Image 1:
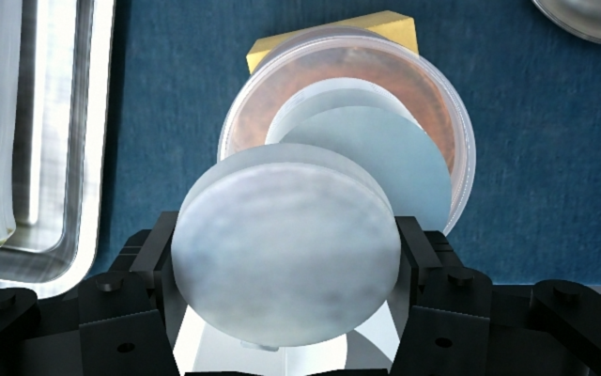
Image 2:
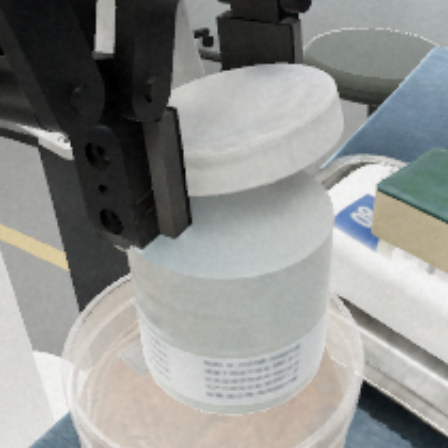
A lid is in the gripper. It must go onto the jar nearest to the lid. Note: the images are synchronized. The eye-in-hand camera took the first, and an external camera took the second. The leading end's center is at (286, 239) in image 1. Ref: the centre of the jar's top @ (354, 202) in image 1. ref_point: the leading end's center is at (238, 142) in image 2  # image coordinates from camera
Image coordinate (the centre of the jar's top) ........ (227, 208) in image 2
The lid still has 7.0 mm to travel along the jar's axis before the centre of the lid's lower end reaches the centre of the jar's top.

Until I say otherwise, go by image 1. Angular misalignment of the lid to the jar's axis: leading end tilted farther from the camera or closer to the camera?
closer
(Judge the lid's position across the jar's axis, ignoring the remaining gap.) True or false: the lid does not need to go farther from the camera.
True
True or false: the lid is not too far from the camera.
False
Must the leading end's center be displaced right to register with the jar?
yes
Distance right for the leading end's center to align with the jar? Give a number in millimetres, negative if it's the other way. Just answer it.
17.3
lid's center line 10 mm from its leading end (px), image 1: (286, 265)
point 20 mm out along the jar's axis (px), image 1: (363, 235)
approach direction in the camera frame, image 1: [-0.01, -0.33, 0.94]
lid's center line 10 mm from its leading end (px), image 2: (227, 103)
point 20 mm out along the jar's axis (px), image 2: (221, 128)
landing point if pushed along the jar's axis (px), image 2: (240, 167)
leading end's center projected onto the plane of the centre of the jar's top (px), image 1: (286, 227)
